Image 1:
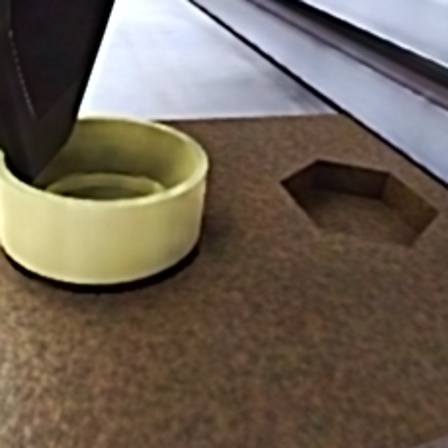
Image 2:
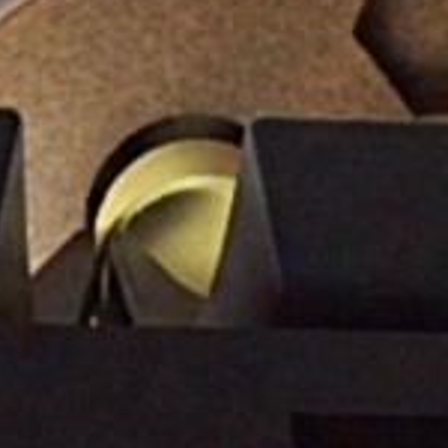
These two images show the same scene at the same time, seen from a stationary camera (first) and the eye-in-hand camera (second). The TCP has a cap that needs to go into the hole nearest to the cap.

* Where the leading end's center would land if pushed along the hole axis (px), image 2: (196, 234)
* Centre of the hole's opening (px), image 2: (193, 221)
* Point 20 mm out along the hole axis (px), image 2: (203, 302)
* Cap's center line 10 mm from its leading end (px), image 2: (201, 276)
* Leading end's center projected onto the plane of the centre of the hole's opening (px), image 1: (104, 231)

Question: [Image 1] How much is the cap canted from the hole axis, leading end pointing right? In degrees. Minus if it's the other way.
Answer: -1
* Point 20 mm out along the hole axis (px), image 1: (108, 113)
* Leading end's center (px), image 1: (104, 225)

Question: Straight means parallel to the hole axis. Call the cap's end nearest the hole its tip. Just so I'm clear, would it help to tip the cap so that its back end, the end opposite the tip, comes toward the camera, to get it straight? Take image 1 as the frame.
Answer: Yes

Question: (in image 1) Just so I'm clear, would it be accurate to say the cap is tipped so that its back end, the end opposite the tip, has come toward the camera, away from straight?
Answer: No
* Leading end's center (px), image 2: (197, 239)

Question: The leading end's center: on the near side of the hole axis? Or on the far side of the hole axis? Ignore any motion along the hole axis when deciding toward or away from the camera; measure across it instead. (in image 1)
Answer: Near side

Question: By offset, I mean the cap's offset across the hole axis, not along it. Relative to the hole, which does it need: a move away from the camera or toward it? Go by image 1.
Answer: away
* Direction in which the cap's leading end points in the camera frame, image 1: [-0.12, 0.89, 0.44]
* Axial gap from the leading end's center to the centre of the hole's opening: 1 mm
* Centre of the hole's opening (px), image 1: (108, 224)
